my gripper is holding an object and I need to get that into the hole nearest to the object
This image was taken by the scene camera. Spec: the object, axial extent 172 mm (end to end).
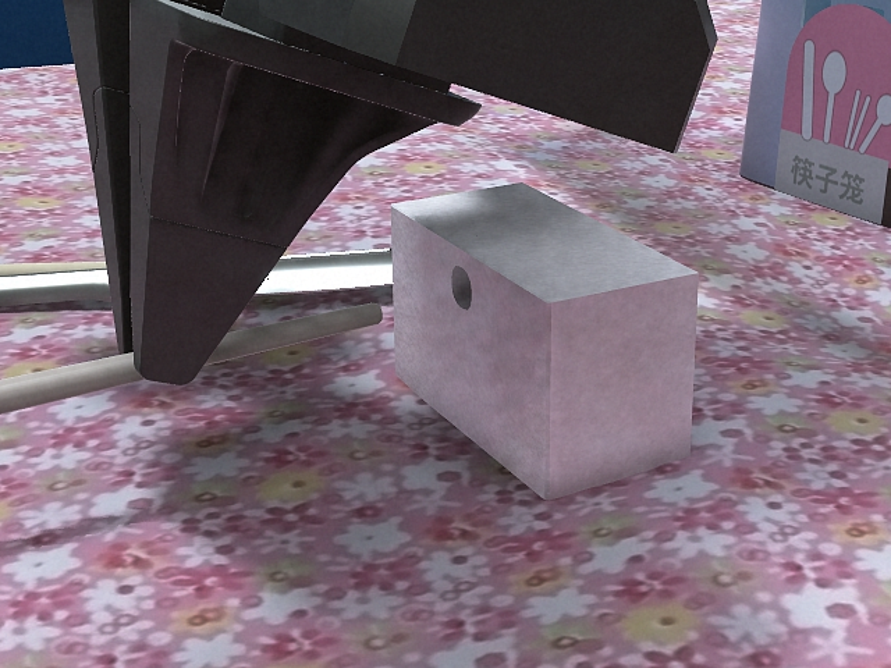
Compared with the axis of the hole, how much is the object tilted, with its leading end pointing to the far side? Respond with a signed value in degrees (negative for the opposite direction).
3
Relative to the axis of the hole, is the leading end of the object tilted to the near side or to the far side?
far side
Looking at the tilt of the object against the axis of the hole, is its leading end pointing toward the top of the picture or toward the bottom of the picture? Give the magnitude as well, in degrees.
up, 1°
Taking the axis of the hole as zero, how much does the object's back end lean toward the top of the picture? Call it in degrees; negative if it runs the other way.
-1
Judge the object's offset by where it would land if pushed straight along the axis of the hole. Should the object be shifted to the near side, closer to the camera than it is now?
Yes
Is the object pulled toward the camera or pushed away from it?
pushed
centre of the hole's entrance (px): x=461, y=287
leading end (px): x=378, y=312
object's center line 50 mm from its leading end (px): x=149, y=363
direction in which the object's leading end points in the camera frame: [0.87, -0.20, 0.46]
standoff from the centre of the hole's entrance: 18.3 mm
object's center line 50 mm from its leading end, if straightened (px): x=144, y=358
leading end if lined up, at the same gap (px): x=382, y=303
